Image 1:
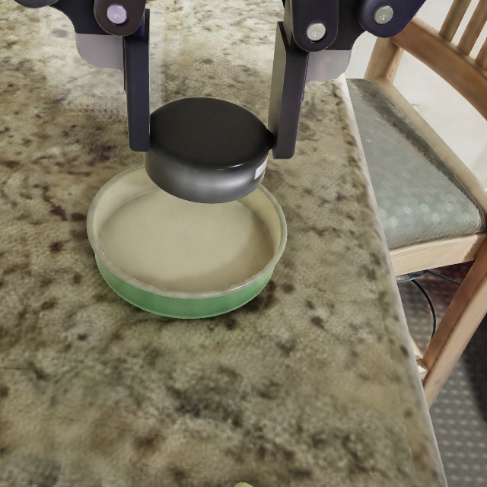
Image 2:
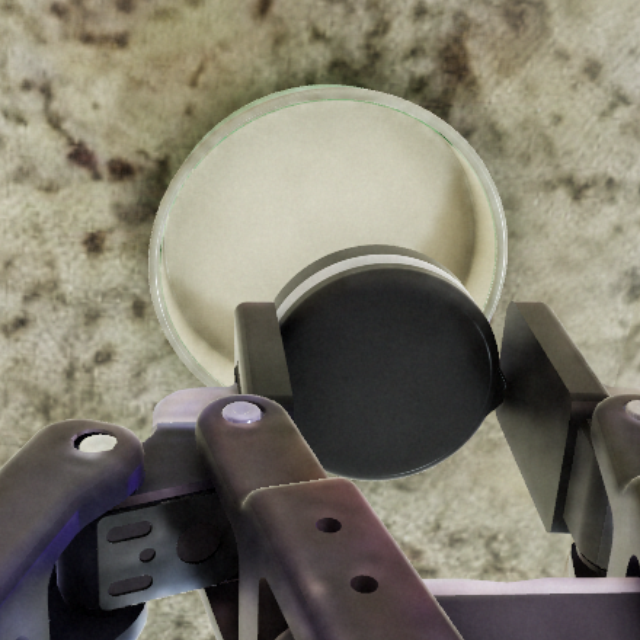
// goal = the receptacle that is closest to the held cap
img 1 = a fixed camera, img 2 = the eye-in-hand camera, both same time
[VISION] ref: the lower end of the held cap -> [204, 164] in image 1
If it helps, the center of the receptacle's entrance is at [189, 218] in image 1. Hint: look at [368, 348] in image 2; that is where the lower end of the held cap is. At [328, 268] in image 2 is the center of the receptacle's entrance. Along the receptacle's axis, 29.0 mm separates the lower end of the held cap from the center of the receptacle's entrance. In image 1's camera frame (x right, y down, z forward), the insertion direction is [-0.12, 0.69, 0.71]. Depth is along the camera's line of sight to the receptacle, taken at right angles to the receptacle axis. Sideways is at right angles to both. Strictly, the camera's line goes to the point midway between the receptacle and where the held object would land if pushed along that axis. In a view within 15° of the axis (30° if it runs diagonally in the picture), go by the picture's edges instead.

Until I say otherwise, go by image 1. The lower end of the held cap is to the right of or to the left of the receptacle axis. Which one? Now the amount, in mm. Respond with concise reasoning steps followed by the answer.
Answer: Leading end at [204, 164], receptacle at [189, 218]
Gap along the axis ≈ 29.0 mm
Pushed straight in, it lands at [198, 226]
Its miss has a component of 10.3 px to the right
Scale that way ≈ 2.7 px/mm
Offset = 10.3 / 2.7 = 3.8 mm
So: Right, 3.8 mm

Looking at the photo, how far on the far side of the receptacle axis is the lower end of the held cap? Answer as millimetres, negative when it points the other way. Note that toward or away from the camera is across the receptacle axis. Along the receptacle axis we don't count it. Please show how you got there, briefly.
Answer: Image 1: leading end at [204, 164], receptacle at [189, 218]
Image 2: leading end at [368, 348], receptacle at [328, 268]
Let g be the gap along the axis, d the offset away from image 1's camera, and s the offset to the right in image 1
s ≈ 3.8 mm
In image 1 it looks 18.3 mm out along the axis: 0.73 g + 0.69 d - 0.01 s = 18.3
In image 2 it looks 16.0 mm out along the axis: 0.38 g - 0.82 d + 0.42 s = 16.0
Solving: g = 29.0 mm, d = -4.1 mm
So: -4.1

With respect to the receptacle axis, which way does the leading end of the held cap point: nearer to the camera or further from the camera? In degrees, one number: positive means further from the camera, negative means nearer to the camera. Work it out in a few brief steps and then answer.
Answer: If it were straight, the held cap would be seen about 52° from end-on
It's seen about 53° from end-on
Its back end leans 53 - 52 = 1° further from the camera, so its leading end points nearer to the camera
So: -1

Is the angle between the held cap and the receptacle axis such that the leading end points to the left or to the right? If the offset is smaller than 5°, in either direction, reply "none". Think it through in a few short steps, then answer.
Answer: Leading end at [204, 164]
10 mm back along its center line: [207, 139]
If it were straight, that would be at [207, 139]
The difference has a component of 0.3 px to the right
At about 3.12 px/mm, that's 0.3 / 3.12 = 0.1 mm
Its back end leans asin(0.1 / 10) = 1° that way, so its leading end points to the left
So: none
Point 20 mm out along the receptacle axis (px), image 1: [192, 176]
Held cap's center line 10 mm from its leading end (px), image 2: [378, 372]
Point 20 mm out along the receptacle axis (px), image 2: [342, 307]
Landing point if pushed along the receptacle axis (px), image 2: [343, 287]
